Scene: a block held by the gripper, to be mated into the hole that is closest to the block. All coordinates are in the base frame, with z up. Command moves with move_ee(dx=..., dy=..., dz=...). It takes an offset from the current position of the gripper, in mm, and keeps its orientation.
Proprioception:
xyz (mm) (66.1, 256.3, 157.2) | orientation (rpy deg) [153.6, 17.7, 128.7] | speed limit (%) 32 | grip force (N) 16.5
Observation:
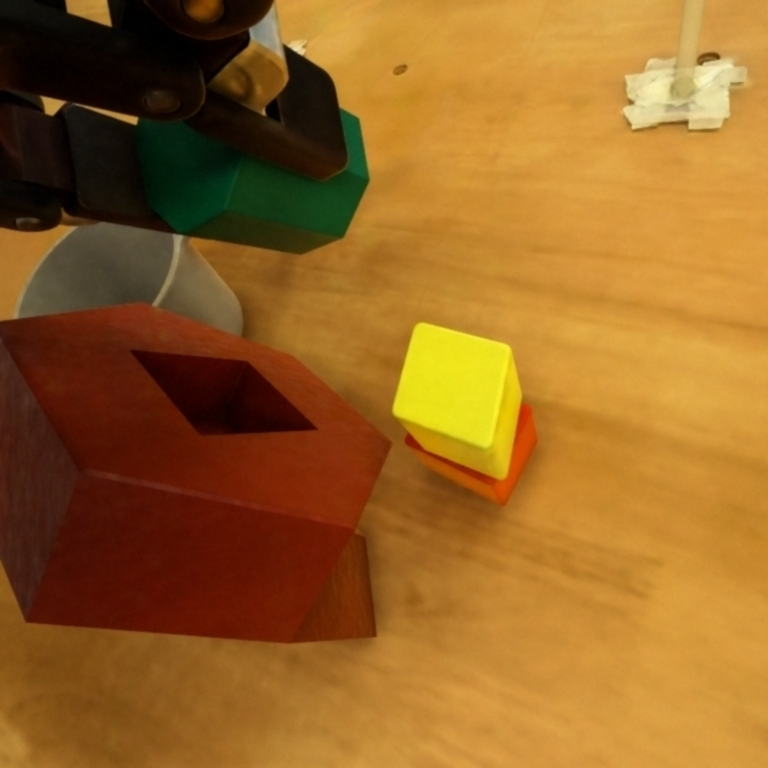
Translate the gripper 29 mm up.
move_ee(dx=0.0, dy=0.0, dz=29.0)
